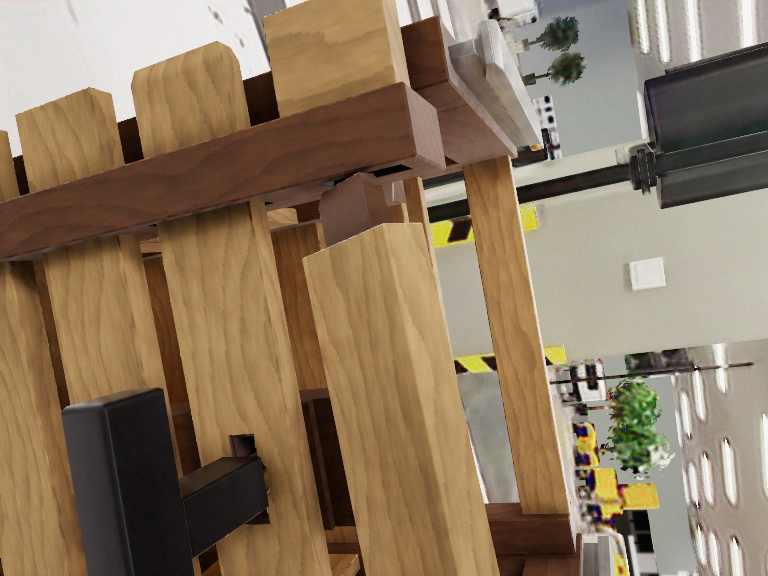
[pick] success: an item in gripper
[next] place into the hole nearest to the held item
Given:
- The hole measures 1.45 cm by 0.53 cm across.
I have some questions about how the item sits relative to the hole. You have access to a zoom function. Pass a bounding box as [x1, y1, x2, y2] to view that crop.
[200, 150, 530, 480]
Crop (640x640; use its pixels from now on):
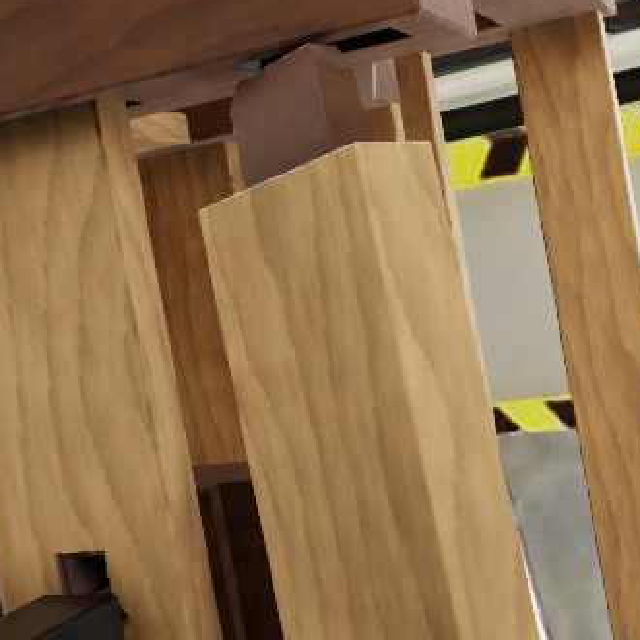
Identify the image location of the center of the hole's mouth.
(320, 52)
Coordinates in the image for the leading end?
(284, 63)
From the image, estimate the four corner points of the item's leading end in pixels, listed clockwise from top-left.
(227, 84), (306, 39), (345, 42), (264, 85)
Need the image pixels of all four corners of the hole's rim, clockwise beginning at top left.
(235, 66), (385, 30), (405, 37), (261, 72)
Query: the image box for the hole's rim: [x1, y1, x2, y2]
[235, 30, 405, 72]
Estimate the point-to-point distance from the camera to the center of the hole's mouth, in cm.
10.2 cm
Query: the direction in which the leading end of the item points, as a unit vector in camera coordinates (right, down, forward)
[-0.21, -0.97, 0.09]
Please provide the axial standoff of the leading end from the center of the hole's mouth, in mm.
1.0
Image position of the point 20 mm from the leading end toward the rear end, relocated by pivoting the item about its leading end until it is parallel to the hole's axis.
(324, 289)
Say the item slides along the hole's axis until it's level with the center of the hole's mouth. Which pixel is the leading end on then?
(282, 51)
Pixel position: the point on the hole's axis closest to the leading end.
(322, 63)
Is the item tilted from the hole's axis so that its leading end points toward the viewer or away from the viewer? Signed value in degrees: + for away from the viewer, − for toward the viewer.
6
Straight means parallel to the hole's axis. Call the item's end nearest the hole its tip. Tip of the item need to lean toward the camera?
Yes
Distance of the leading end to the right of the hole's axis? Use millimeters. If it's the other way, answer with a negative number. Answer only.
-3.3
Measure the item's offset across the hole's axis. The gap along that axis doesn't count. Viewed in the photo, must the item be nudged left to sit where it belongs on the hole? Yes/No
No
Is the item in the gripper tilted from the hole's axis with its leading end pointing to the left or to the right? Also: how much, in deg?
2° left
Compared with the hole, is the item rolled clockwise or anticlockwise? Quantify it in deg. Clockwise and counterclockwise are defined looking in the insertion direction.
26° anticlockwise
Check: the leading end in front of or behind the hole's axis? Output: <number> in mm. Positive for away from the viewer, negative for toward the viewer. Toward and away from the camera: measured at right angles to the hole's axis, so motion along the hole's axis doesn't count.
-3.4
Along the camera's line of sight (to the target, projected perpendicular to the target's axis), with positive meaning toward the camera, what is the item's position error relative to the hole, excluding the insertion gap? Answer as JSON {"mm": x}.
{"mm": 3.4}
